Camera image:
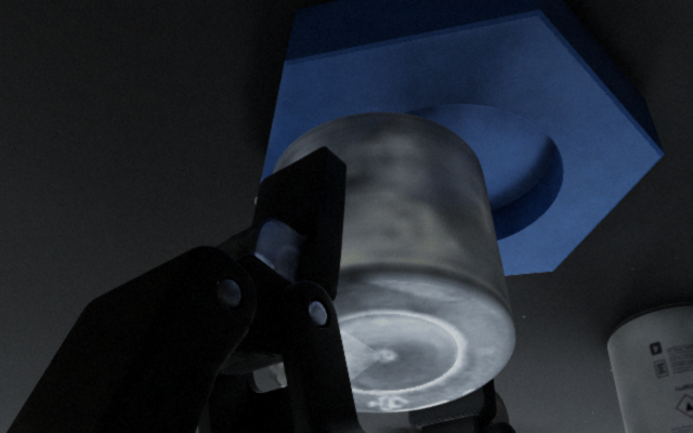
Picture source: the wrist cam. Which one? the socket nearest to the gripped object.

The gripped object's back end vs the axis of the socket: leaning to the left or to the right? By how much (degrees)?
right, 4 degrees

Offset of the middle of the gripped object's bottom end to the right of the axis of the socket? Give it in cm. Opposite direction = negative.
-2.1

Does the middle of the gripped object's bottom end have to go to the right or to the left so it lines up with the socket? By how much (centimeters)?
right, 2.1 cm

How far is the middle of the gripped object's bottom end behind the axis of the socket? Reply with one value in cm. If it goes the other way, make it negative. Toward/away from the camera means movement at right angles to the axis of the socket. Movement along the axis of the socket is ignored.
-0.2

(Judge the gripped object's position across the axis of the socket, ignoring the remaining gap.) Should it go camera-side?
No.

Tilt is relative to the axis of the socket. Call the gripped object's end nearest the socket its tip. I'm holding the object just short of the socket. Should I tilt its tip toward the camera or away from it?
Toward the camera.

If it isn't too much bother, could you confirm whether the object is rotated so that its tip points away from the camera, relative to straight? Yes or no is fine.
Yes

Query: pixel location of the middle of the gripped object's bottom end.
(368, 196)

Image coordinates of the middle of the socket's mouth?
(441, 185)

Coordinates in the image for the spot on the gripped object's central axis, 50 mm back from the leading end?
(372, 355)

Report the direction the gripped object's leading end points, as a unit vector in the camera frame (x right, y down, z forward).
[0.01, -0.73, 0.69]

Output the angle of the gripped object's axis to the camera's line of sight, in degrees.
45 degrees

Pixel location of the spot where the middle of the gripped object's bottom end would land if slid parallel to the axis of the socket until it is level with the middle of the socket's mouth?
(369, 180)
